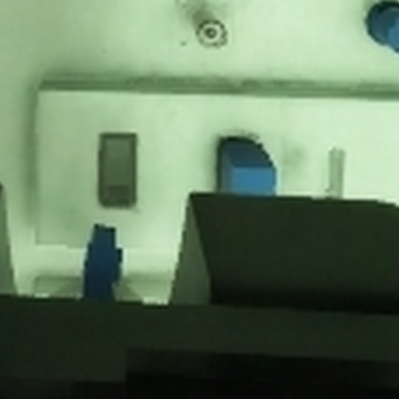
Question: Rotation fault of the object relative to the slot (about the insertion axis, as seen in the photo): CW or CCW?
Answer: CW
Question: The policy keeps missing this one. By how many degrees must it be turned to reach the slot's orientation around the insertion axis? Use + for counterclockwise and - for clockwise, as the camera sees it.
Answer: 9°
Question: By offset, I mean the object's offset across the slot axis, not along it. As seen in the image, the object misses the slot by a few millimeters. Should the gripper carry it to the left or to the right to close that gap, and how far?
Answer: To the right, 4.5 mm
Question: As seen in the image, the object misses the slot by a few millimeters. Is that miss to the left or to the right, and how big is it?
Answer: To the left, 4.5 mm
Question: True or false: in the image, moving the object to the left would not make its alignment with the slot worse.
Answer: False
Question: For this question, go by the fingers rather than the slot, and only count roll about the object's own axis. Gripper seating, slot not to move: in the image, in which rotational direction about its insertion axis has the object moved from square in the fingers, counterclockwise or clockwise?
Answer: Clockwise
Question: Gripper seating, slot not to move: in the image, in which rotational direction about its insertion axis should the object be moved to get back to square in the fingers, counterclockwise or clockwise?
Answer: Counterclockwise
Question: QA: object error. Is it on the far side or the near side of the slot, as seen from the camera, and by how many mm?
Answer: Far side, 17.2 mm
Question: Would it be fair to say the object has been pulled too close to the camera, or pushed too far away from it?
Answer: pushed
